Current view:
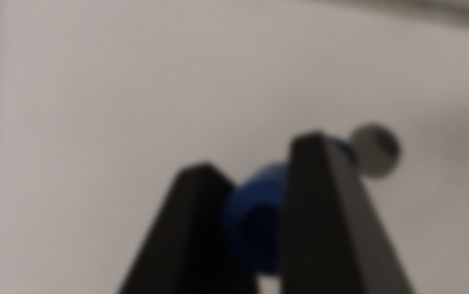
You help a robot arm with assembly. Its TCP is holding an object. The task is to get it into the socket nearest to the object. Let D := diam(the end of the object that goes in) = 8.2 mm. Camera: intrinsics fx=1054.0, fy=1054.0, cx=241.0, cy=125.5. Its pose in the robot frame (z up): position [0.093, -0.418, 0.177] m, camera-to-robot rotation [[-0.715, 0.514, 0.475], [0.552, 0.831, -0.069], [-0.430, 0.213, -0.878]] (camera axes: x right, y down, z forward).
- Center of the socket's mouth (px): [372, 151]
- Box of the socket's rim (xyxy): [346, 124, 399, 178]
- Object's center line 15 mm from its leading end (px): [299, 196]
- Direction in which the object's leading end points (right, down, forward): [0.34, -0.27, 0.90]
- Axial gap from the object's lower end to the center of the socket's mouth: 19 mm
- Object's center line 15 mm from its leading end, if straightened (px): [289, 190]
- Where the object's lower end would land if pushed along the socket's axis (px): [372, 133]
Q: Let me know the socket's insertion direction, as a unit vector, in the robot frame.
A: [0.00, 0.00, -1.00]
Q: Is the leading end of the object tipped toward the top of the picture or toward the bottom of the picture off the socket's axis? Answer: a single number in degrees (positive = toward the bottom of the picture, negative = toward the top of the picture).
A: -2.6
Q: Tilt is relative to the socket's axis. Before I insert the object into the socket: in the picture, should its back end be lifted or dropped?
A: Lifted
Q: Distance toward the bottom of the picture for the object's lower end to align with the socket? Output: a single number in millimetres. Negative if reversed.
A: 3
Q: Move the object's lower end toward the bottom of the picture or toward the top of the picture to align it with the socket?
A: Down
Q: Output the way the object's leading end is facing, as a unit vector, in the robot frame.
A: [0.05, -0.10, -0.99]
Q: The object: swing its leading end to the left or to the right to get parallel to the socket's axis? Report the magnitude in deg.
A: 5.5° right
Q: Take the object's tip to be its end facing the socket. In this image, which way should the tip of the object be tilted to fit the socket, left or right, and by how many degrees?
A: Right, 5.5 degrees
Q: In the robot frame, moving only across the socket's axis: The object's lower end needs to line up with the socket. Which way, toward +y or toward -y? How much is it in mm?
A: 3 mm +y
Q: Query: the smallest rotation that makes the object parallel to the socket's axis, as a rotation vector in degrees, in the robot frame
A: [5, 3, 0]
